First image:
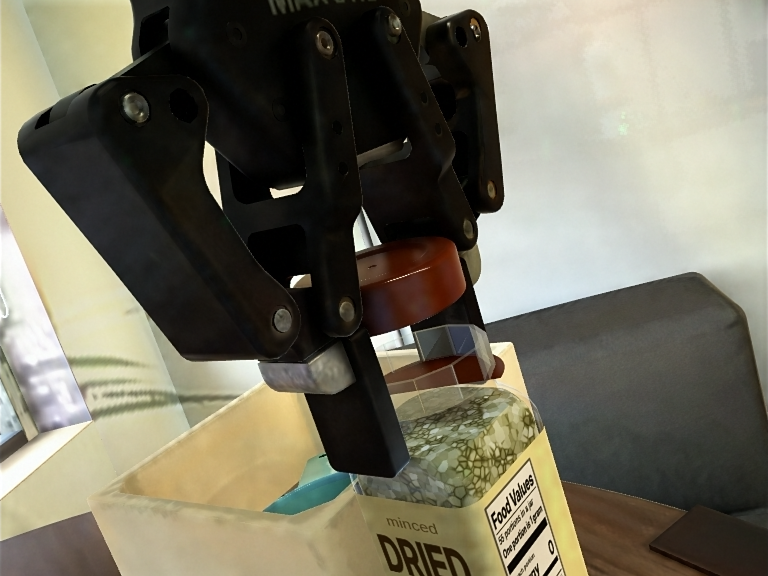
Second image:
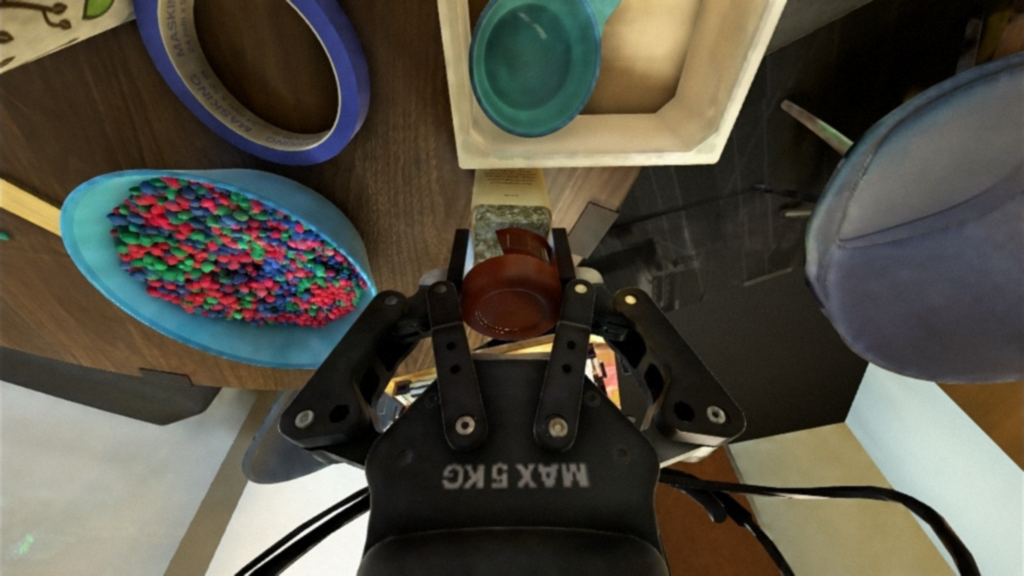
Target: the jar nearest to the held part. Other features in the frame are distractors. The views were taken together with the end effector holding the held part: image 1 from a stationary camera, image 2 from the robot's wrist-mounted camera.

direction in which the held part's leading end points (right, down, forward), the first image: [0.28, 0.92, 0.26]
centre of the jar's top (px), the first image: (414, 353)
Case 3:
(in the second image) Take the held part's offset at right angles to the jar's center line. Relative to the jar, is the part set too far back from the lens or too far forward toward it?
Too far forward toward the lens, 4.4 mm.
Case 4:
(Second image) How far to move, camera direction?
4.4 mm away from the camera.
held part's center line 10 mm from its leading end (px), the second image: (511, 308)
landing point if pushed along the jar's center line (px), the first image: (400, 354)
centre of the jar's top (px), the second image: (511, 276)
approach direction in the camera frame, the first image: [0.32, 0.92, 0.21]
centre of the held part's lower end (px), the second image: (511, 291)
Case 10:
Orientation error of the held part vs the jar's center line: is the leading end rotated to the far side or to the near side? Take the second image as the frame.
near side
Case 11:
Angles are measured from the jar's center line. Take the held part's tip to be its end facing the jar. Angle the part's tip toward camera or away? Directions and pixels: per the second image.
away
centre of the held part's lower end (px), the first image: (384, 306)
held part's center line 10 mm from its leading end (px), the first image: (373, 271)
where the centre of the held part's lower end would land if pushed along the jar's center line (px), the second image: (511, 270)
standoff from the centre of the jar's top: 14.0 mm
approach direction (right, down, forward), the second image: [-0.02, -0.70, 0.71]
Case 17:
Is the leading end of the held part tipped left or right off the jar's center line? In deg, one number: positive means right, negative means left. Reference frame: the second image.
1
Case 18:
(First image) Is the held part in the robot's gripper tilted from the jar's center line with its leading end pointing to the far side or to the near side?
far side
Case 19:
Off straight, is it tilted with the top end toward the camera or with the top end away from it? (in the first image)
Top toward
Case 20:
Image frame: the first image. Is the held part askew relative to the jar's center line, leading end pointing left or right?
left
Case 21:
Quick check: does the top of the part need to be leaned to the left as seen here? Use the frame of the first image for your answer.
Yes.
